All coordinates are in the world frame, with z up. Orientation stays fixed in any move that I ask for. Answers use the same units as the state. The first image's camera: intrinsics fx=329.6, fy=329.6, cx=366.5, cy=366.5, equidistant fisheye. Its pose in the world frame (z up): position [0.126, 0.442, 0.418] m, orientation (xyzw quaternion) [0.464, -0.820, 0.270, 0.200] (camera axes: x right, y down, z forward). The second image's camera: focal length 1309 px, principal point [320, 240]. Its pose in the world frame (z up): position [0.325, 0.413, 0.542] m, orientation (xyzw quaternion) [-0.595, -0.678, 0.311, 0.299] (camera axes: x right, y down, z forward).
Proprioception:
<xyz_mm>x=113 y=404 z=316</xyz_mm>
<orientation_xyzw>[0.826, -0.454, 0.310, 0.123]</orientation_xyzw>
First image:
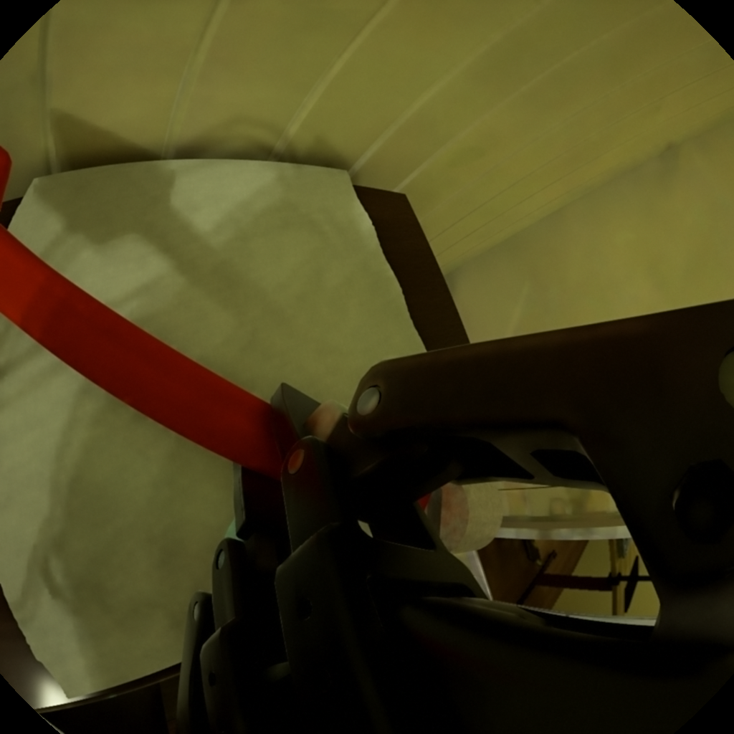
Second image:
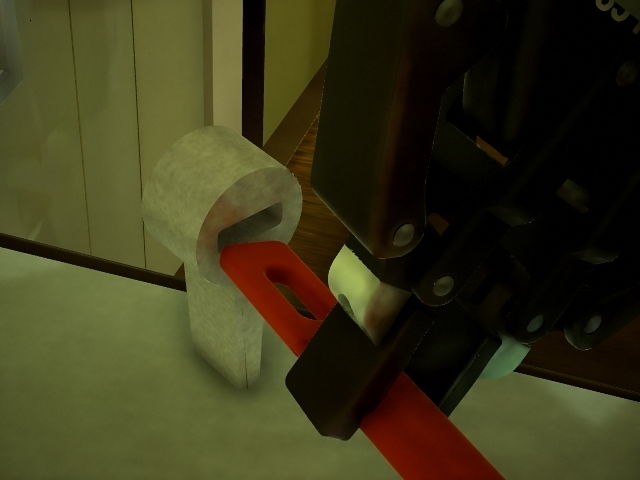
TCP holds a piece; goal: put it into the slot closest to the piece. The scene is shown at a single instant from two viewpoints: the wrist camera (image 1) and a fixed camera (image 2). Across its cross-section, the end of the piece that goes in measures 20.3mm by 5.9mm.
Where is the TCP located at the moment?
x=113 y=404 z=316
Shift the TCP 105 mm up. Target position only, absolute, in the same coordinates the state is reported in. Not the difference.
x=113 y=404 z=421
